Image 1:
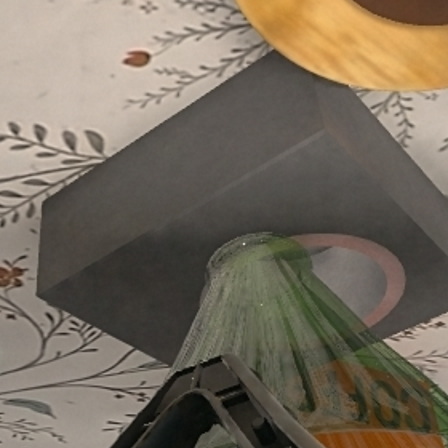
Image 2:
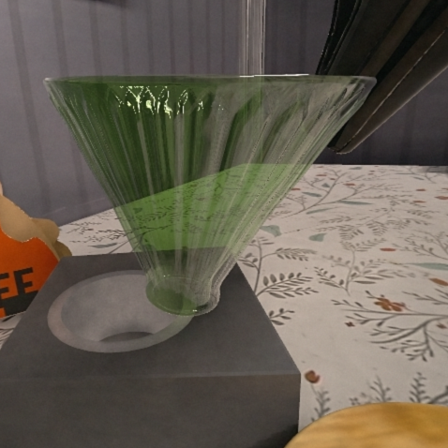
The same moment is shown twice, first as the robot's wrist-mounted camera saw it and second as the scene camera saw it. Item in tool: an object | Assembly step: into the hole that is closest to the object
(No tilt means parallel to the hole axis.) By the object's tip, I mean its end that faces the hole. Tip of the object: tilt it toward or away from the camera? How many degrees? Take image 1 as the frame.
Toward, 8°
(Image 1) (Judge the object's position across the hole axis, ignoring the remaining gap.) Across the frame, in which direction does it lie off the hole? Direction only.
left
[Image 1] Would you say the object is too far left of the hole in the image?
Yes
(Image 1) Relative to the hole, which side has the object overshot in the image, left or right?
Left
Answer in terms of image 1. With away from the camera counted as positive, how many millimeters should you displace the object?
23 mm
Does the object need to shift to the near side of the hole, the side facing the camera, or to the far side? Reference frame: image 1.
far
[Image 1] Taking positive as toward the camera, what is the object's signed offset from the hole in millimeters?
+23 mm
